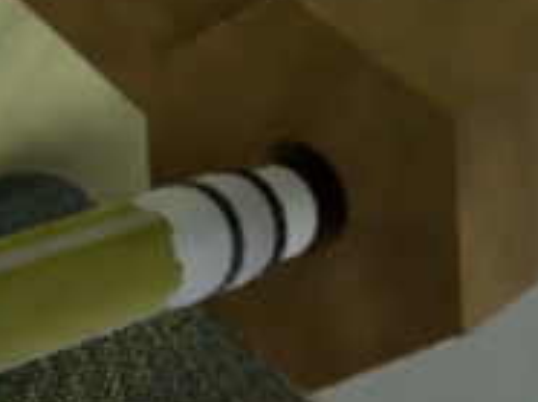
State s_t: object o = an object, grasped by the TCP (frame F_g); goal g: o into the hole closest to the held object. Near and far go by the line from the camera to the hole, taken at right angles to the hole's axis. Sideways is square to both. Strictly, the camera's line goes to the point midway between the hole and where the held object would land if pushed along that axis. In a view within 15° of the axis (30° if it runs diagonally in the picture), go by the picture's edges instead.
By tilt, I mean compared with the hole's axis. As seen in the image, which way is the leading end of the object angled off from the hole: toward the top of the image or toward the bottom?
bottom
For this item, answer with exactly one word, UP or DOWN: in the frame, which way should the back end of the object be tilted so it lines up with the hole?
DOWN
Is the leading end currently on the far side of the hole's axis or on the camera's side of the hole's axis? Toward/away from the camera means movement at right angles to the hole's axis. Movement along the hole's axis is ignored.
far side
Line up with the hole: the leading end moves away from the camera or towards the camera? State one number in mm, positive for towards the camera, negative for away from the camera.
1.1
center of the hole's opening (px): (296, 197)
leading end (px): (283, 209)
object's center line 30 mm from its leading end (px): (8, 301)
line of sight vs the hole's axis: 39 deg
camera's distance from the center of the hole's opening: 16.8 cm
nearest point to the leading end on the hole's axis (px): (291, 199)
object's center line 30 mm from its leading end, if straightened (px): (18, 362)
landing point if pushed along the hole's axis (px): (288, 206)
